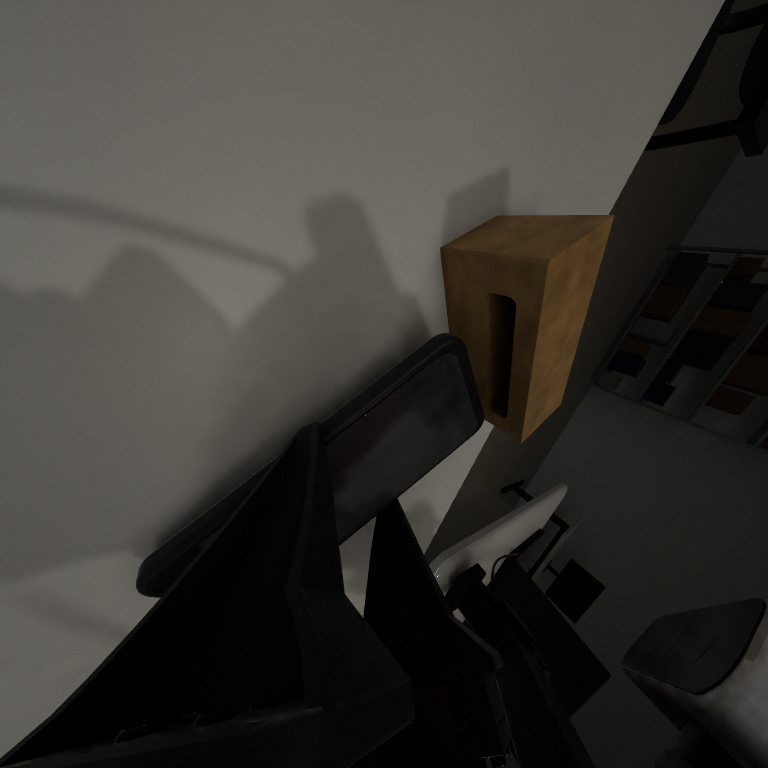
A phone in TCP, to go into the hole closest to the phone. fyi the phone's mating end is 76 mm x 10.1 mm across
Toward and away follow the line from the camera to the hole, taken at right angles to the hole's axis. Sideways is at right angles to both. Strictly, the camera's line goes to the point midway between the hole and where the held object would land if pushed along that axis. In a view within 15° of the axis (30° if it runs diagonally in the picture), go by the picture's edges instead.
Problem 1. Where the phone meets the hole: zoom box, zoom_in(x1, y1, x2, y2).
zoom_in(230, 190, 600, 560)
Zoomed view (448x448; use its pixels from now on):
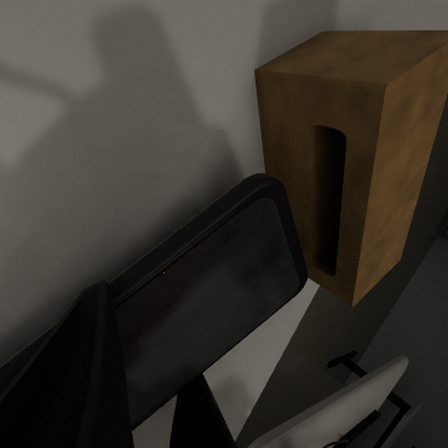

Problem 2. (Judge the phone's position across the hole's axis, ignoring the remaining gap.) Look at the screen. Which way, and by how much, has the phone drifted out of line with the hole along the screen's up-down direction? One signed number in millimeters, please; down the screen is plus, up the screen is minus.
-2.2 mm

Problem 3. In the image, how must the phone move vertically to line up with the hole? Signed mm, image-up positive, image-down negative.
-2.2 mm

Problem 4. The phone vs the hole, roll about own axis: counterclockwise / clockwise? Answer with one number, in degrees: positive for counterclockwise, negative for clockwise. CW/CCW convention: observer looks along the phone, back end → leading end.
1

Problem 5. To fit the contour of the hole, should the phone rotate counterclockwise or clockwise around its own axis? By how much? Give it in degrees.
1 degree clockwise

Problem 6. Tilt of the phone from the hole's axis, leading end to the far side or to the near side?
near side

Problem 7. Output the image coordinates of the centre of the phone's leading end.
[293, 231]

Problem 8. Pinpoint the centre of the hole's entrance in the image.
[324, 212]

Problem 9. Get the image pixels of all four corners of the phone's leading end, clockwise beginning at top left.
[269, 170], [286, 179], [311, 277], [298, 266]

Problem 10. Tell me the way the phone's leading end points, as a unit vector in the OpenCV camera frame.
[0.79, -0.61, 0.09]

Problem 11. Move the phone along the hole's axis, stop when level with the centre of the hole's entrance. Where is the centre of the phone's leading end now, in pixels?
[320, 209]

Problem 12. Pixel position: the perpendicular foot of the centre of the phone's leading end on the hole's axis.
[297, 234]

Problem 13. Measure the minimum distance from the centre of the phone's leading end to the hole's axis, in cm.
0.22
